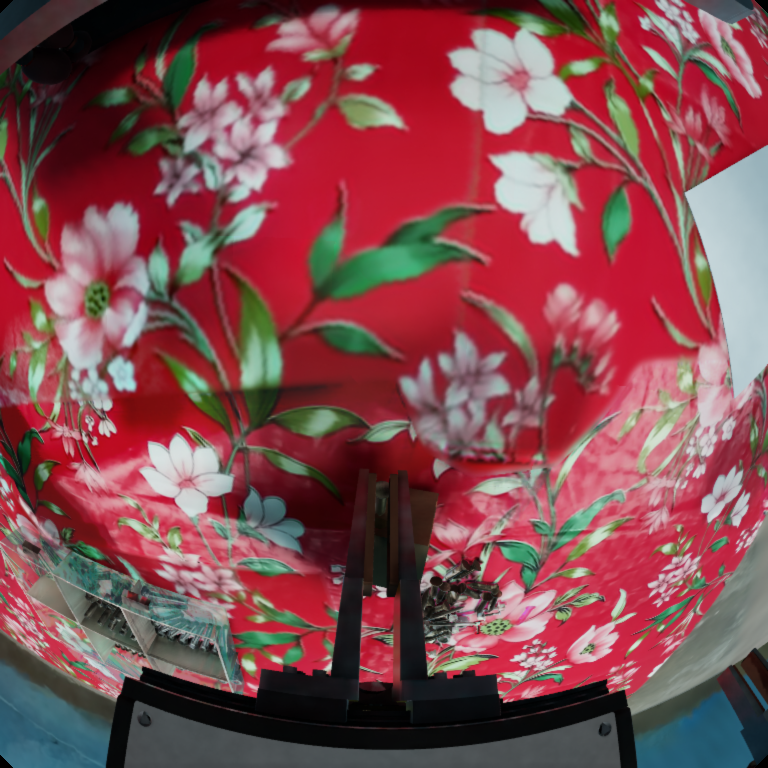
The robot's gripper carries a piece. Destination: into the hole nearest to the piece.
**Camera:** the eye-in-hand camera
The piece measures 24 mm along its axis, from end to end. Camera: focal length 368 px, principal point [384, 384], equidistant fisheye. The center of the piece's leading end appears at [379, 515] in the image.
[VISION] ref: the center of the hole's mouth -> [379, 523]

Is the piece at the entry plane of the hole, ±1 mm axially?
yes
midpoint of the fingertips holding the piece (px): [382, 483]
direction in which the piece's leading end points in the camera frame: [-0.05, 0.73, 0.68]
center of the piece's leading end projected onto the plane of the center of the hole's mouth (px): [379, 516]
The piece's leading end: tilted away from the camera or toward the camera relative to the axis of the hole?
away
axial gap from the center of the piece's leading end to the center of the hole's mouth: 0.5 mm
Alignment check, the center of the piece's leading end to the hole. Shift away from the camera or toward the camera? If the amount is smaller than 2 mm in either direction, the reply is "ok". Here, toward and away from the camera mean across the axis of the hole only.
toward
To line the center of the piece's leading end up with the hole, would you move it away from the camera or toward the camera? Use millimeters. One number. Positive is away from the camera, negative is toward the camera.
-4.8
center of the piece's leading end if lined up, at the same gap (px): [379, 522]
